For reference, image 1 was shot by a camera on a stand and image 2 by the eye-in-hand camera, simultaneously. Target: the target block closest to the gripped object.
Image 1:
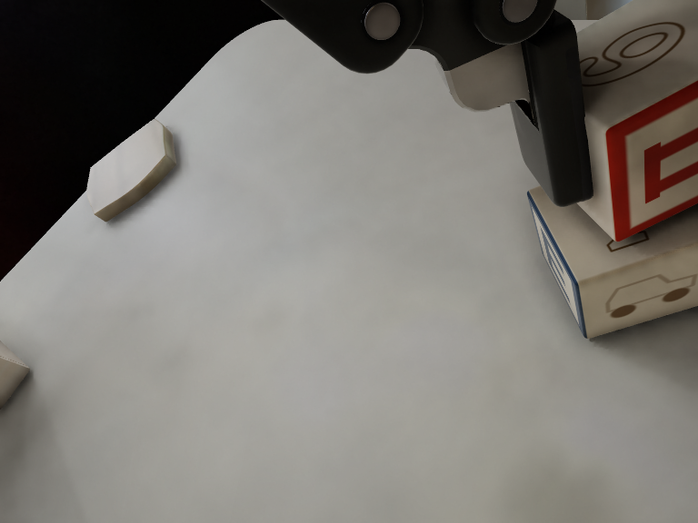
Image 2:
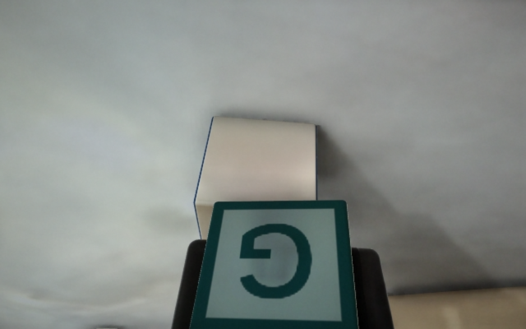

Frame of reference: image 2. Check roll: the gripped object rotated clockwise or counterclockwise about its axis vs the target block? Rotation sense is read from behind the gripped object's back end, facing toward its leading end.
Counterclockwise
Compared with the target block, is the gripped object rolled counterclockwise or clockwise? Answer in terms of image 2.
Counterclockwise
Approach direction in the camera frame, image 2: [0.08, -0.78, 0.62]
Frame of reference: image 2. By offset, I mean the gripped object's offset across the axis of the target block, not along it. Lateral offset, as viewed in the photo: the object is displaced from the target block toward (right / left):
Right
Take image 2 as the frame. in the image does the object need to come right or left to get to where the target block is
left
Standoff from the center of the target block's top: 1.8 mm
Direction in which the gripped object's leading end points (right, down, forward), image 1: [0.45, 0.58, 0.67]
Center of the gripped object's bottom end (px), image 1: [639, 170]
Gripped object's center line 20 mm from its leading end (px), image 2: [280, 314]
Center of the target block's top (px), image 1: [616, 207]
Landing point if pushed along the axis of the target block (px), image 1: [639, 175]
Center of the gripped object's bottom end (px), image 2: [283, 236]
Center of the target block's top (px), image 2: [254, 238]
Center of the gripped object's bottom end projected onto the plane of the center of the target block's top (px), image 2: [284, 229]
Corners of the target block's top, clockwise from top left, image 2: [191, 202], [319, 213], [304, 266], [202, 257]
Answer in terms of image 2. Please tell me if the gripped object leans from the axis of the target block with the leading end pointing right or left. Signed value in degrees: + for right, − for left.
0
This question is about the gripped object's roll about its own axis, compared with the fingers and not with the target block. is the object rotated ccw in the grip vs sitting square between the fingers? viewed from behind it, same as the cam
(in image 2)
yes
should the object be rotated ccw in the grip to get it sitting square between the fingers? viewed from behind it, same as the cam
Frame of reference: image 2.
no
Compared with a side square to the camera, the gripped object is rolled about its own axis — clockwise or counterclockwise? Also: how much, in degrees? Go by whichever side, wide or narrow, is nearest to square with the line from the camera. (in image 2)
Counterclockwise, 6°
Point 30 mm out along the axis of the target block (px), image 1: [613, 102]
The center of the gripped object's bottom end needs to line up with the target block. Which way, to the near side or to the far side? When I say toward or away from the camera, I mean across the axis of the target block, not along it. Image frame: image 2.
Far side
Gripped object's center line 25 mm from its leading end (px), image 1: [636, 73]
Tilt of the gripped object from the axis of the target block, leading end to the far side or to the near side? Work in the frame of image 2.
Far side
